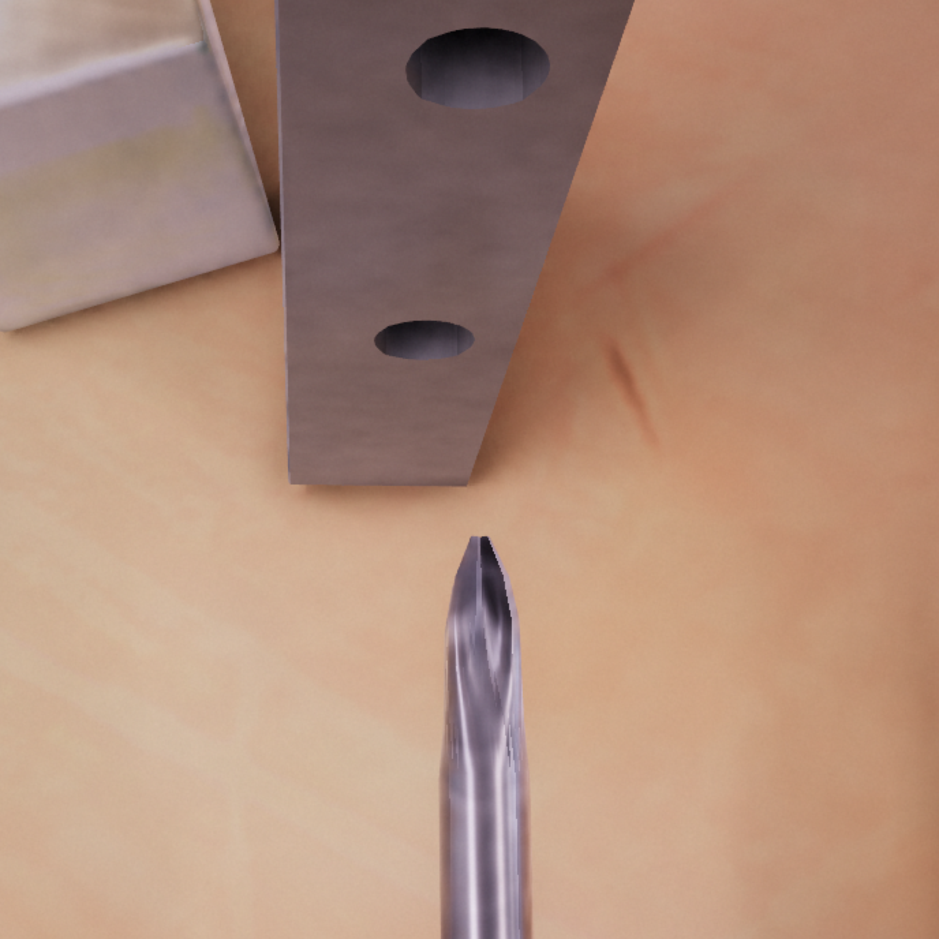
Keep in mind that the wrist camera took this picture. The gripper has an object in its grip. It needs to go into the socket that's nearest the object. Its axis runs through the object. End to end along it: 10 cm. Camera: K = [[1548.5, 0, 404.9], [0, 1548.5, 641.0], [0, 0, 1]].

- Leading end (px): (479, 538)
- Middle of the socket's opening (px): (476, 71)
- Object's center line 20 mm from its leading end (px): (484, 843)
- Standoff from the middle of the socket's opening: 32 mm
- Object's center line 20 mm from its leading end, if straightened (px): (485, 844)
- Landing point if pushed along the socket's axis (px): (471, 92)

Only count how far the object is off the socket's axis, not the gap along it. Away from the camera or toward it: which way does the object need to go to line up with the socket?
toward

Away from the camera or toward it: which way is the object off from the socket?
away

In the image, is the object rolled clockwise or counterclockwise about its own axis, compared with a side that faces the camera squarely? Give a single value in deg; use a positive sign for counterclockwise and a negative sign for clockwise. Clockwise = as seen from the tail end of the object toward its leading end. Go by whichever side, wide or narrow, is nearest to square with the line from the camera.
-6

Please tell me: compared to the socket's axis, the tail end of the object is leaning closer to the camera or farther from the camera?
Closer

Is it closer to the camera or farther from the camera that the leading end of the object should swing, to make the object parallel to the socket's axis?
Closer

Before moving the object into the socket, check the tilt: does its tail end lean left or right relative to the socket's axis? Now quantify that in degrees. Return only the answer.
0°
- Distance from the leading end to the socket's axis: 3 mm
